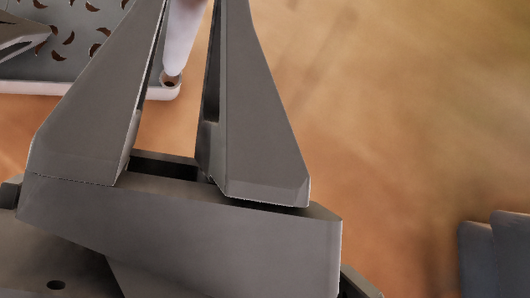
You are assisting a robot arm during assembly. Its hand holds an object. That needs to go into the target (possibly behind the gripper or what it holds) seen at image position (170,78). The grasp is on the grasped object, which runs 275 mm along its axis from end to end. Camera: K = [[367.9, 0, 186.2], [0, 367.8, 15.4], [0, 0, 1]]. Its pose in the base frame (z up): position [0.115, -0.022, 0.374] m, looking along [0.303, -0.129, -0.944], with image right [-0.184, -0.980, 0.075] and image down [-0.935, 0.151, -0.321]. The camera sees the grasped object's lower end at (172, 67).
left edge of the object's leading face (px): (163, 67)
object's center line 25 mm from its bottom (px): (175, 57)
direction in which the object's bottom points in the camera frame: [-0.10, 0.40, 0.91]

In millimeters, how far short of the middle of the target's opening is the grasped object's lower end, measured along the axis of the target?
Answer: Unclear from nearly end-on: probably 4 to 33 mm. A side view would settle it.
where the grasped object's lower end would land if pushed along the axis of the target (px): (172, 70)

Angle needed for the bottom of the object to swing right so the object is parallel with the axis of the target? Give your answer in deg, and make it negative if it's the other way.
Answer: 1

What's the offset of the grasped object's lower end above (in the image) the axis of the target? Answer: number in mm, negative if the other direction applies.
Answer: 5.4

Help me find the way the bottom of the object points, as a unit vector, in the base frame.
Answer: [-0.08, 0.04, -1.00]

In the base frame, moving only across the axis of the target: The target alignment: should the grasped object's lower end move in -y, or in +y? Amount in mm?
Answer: 1.9 mm +y

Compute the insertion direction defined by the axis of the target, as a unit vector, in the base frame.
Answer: [0.00, 0.00, -1.00]

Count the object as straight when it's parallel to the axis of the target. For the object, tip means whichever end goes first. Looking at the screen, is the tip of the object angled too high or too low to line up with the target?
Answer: Too low

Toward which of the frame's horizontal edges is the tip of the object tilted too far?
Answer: Toward the bottom edge
